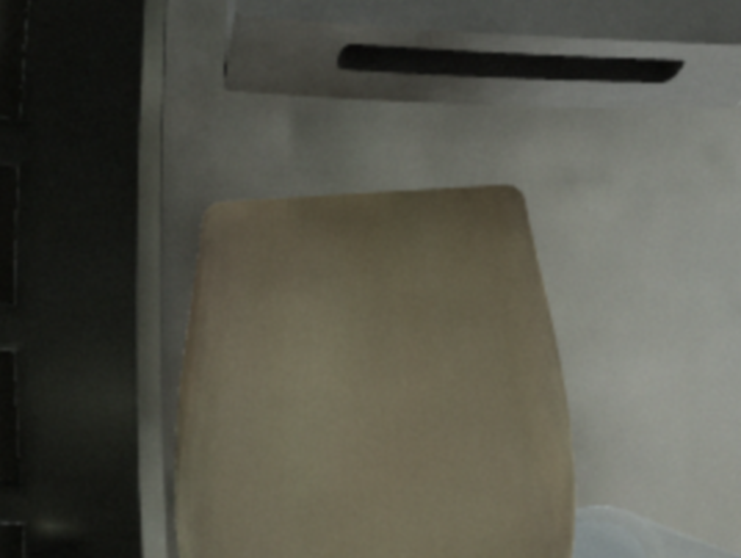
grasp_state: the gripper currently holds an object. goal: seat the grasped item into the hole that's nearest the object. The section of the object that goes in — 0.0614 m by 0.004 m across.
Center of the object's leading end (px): (362, 194)
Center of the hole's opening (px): (522, 66)
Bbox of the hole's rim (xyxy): [333, 43, 689, 83]
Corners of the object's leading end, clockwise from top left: (216, 196), (507, 178), (506, 187), (219, 205)
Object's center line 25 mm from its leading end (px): (367, 312)
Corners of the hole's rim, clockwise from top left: (342, 43), (689, 60), (669, 83), (333, 69)

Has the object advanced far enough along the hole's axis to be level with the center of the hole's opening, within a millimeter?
No
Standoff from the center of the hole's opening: 12.4 mm
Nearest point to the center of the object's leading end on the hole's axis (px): (534, 129)
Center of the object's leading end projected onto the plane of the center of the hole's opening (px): (358, 136)
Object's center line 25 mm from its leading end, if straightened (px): (370, 322)

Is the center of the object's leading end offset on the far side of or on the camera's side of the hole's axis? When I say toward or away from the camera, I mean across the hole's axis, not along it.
Far side

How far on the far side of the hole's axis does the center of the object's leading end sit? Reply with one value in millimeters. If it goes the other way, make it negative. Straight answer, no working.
18.5

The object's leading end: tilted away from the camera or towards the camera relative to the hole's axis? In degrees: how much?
12° away

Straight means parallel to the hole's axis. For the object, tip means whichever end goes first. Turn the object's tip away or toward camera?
toward

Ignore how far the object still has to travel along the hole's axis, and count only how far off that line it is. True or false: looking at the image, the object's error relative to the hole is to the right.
False

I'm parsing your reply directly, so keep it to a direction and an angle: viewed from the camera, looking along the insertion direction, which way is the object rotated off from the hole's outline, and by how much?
counterclockwise 15°

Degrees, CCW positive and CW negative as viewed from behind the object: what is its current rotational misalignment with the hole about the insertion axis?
15°
